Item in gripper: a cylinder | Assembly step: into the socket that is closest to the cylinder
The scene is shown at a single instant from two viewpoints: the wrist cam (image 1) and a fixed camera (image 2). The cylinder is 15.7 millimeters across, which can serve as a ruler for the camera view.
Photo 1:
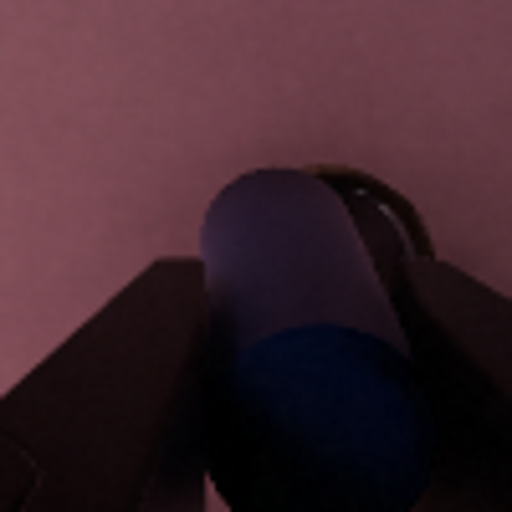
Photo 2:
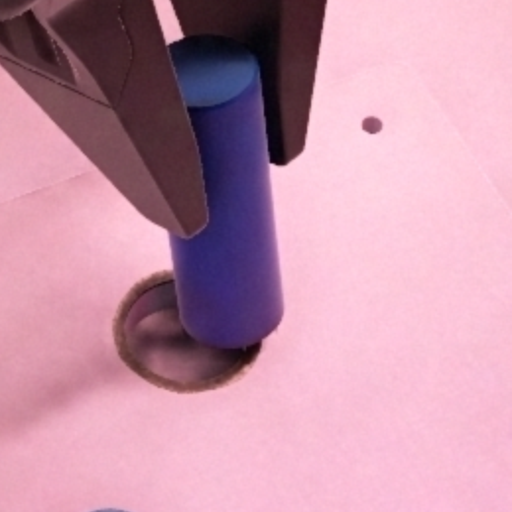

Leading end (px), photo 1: (276, 241)
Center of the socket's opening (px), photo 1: (330, 274)
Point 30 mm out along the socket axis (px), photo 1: (365, 299)
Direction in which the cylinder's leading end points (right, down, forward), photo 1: [0.01, -0.16, 0.99]
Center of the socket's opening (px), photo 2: (186, 330)
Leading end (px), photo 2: (232, 311)
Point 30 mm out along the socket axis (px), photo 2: (200, 214)
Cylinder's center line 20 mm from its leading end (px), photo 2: (220, 218)
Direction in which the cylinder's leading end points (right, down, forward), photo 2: [0.14, 0.70, 0.70]
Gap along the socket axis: 3.3 mm
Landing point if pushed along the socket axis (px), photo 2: (230, 323)
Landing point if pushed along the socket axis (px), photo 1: (275, 240)

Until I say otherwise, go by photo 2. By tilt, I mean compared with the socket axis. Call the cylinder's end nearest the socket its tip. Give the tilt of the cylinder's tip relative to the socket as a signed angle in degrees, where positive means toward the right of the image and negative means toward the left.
+10.2°

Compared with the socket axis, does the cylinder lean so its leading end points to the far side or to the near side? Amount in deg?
Near side, 8.1°

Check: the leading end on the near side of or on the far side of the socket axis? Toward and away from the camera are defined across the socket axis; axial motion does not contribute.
Far side

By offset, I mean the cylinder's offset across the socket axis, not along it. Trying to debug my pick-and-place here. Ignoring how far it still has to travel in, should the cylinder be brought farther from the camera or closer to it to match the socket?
Closer

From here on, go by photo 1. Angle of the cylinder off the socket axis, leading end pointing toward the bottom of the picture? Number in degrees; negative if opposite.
-13.0

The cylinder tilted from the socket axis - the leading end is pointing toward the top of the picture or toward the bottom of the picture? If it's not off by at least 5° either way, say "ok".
Up
